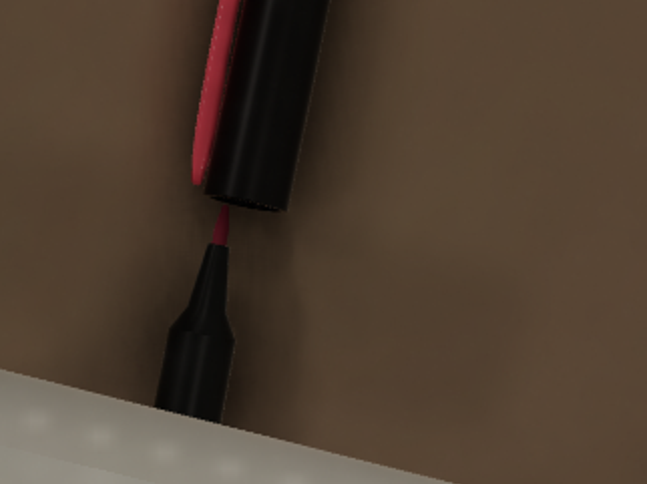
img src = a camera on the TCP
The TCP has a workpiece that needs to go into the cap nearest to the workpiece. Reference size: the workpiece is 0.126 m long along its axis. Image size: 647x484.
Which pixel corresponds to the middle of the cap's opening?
[245, 204]
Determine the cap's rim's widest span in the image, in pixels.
72 px
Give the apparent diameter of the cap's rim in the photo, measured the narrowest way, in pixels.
6 px
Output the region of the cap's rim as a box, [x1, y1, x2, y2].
[209, 196, 280, 212]
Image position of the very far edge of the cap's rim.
[244, 207]
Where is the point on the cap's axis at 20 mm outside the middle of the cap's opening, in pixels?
[211, 366]
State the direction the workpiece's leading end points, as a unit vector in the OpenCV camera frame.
[0.18, -0.98, -0.05]
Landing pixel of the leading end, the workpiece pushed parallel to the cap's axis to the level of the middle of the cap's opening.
[227, 199]
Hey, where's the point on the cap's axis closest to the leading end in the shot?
[244, 209]
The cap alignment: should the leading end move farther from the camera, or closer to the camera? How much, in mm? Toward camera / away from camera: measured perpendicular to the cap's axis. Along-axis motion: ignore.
Hard to tell from this view: somewhere between 4.0 mm closer and 9.0 mm farther. I'd look again from closer, or from another side.
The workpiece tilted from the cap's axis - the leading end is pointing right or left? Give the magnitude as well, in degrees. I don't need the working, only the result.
Left, 1°
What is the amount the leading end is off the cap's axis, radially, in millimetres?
2.7 mm
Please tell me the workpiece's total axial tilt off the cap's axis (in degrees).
1°
